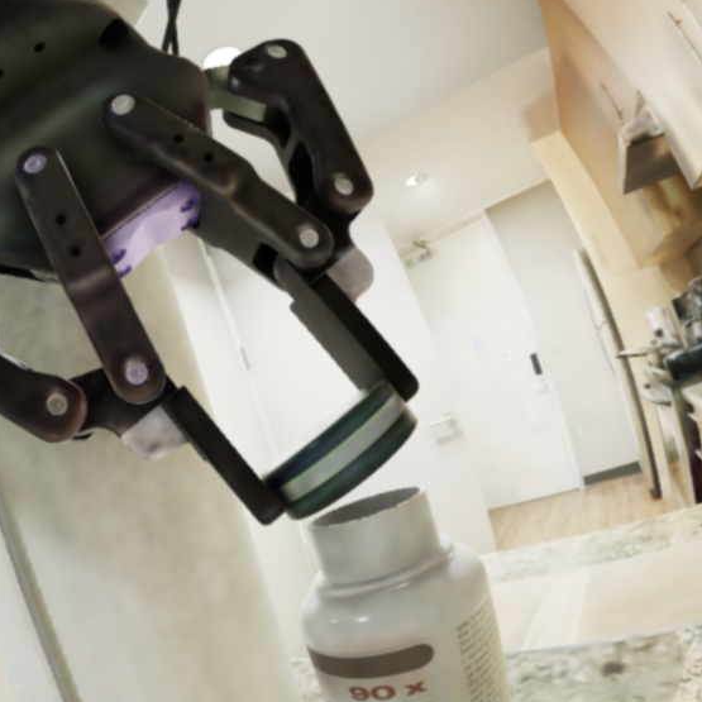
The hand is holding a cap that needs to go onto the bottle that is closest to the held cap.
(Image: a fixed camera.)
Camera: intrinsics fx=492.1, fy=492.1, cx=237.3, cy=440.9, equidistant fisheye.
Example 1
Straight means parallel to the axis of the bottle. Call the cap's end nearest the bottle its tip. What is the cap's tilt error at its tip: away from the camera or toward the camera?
The tip is off by 6° away from the camera.
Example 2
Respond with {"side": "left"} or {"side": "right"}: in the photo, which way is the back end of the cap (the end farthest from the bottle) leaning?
{"side": "left"}
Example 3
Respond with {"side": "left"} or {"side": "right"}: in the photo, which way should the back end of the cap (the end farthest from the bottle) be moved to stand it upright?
{"side": "right"}
